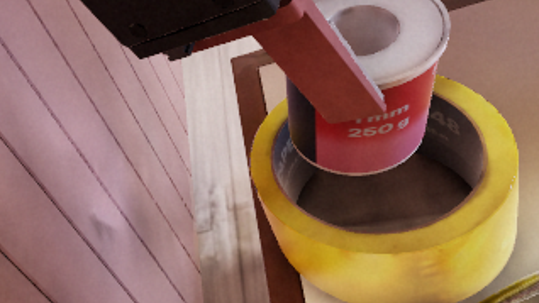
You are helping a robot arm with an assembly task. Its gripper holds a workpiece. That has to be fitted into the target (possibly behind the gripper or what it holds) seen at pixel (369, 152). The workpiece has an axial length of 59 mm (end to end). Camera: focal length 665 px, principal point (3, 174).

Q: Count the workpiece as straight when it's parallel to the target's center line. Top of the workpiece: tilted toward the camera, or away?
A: Toward
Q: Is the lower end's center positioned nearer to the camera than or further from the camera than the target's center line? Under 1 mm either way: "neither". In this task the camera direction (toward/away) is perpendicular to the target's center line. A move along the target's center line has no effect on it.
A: Further
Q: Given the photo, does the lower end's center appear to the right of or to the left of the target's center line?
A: Left
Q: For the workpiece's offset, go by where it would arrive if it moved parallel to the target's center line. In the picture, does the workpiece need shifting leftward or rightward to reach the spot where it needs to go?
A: It needs shifting rightward.
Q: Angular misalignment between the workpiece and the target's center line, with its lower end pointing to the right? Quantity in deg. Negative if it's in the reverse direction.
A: -9
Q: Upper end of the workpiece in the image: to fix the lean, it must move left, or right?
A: left
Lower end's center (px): (354, 125)
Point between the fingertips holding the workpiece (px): (367, 45)
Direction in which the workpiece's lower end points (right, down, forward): [0.36, 0.55, 0.75]
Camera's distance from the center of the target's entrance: 32.3 cm
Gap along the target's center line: 7.4 mm
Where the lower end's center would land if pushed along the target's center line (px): (356, 136)
